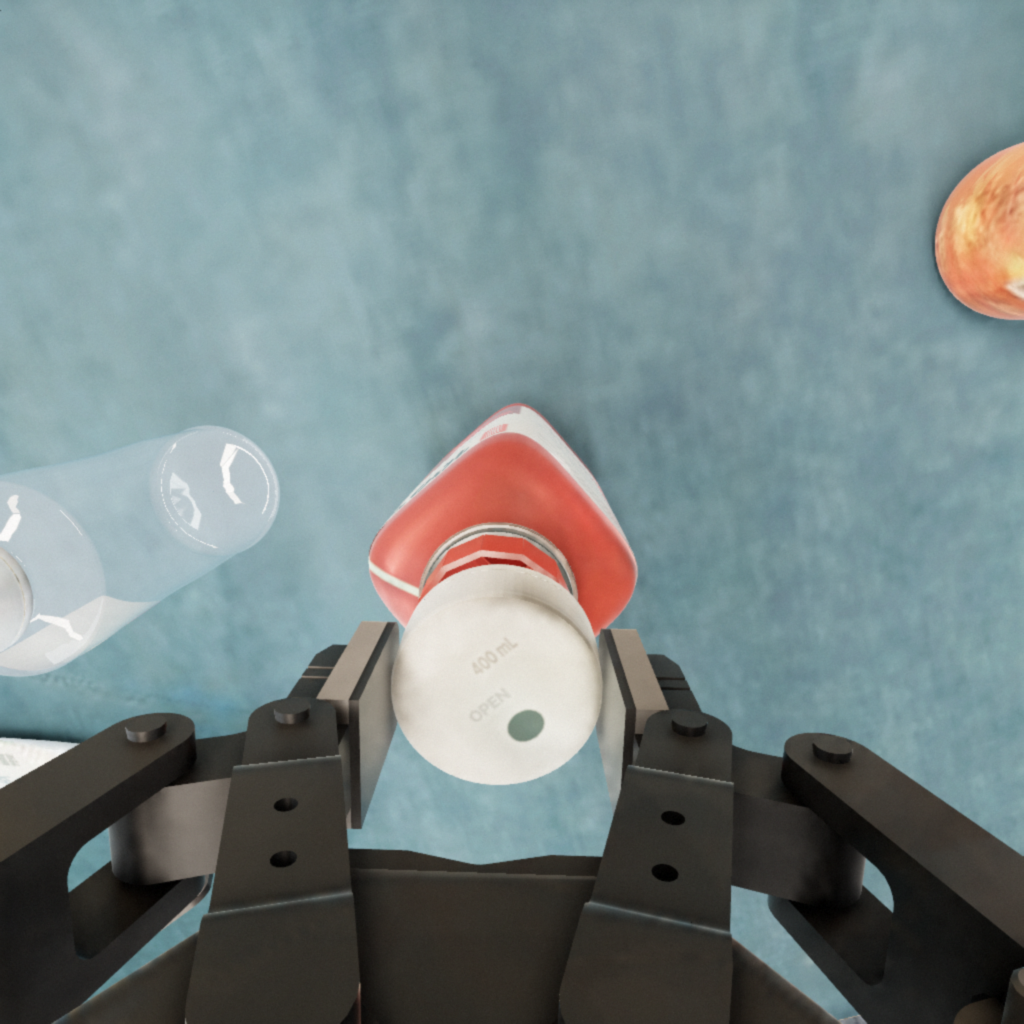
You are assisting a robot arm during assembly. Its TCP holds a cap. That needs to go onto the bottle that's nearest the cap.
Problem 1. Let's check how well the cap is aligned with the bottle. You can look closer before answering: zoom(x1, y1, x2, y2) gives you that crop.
zoom(330, 450, 660, 780)
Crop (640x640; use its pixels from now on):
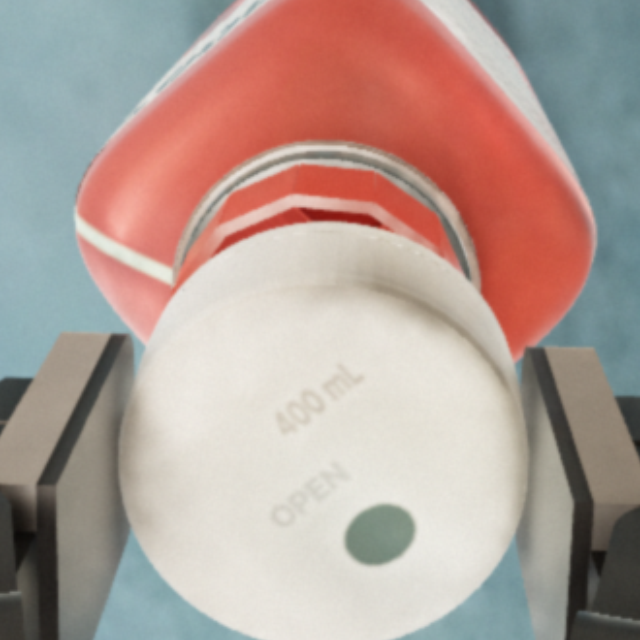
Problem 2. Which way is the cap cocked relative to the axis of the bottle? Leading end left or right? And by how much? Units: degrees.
1 degree left
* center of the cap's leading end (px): (328, 396)
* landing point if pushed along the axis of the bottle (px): (331, 371)
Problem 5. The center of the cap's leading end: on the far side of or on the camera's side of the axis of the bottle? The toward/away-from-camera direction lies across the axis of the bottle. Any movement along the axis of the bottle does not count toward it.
far side
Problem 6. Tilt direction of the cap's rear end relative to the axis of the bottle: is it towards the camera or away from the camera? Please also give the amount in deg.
3 degrees away
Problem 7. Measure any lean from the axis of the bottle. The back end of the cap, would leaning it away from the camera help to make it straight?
No
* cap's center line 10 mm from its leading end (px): (325, 440)
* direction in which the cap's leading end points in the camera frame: [0.02, -0.27, 0.96]
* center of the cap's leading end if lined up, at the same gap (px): (314, 367)
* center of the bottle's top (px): (317, 342)
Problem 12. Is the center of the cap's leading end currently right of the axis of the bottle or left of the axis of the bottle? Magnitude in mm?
2 mm right
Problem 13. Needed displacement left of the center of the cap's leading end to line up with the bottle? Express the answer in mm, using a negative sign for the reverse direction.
2
